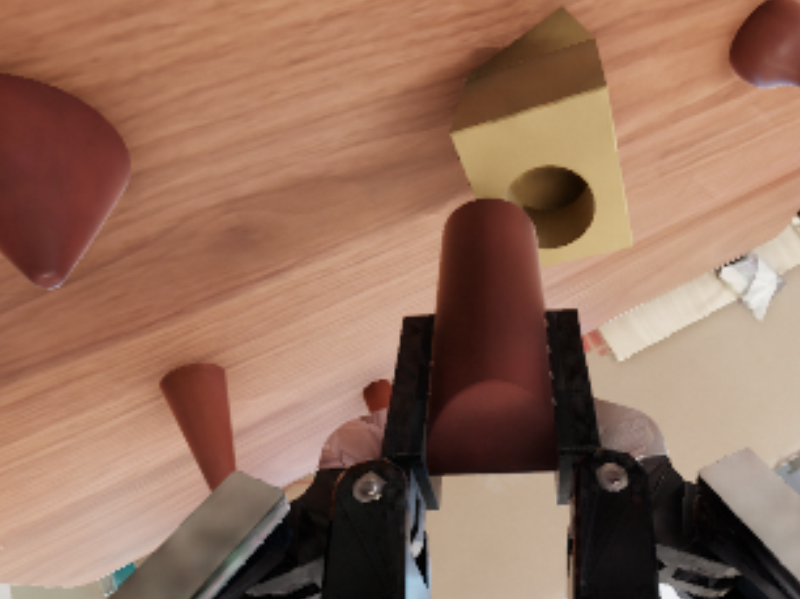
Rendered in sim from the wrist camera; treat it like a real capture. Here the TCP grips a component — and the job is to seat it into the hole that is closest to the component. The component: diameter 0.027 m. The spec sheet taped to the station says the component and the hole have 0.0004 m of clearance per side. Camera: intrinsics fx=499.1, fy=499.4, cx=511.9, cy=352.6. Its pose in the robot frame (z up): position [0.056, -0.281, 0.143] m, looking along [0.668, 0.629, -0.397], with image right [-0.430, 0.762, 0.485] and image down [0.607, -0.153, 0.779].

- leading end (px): (489, 239)
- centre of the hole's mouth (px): (548, 210)
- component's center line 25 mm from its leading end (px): (490, 296)
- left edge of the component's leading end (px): (442, 239)
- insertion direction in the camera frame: [0.04, -0.73, 0.69]
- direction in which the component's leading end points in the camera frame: [-0.04, -0.73, 0.68]
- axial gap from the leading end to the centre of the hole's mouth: 13 mm
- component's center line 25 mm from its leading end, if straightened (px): (482, 296)
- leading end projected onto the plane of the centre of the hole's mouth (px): (492, 215)
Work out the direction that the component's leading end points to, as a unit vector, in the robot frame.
[0.03, 0.51, -0.86]
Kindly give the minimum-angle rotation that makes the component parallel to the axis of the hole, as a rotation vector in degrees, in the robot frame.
[5, 1, 1]
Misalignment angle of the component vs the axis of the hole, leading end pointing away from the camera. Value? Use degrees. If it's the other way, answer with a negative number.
0
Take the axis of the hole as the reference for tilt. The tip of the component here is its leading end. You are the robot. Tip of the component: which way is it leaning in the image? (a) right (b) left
b
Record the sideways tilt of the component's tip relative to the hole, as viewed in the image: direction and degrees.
Left, 5°
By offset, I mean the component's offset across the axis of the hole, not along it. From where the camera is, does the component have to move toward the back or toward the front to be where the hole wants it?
front
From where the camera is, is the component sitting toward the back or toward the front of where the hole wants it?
back
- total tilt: 5°
